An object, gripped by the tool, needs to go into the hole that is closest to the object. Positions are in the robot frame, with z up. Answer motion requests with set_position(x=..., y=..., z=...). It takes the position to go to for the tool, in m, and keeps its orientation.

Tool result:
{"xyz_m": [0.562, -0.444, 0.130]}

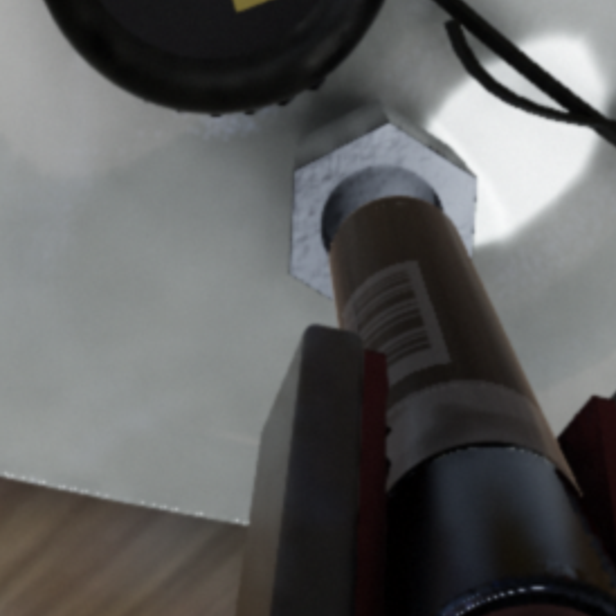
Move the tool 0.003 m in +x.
set_position(x=0.565, y=-0.444, z=0.130)
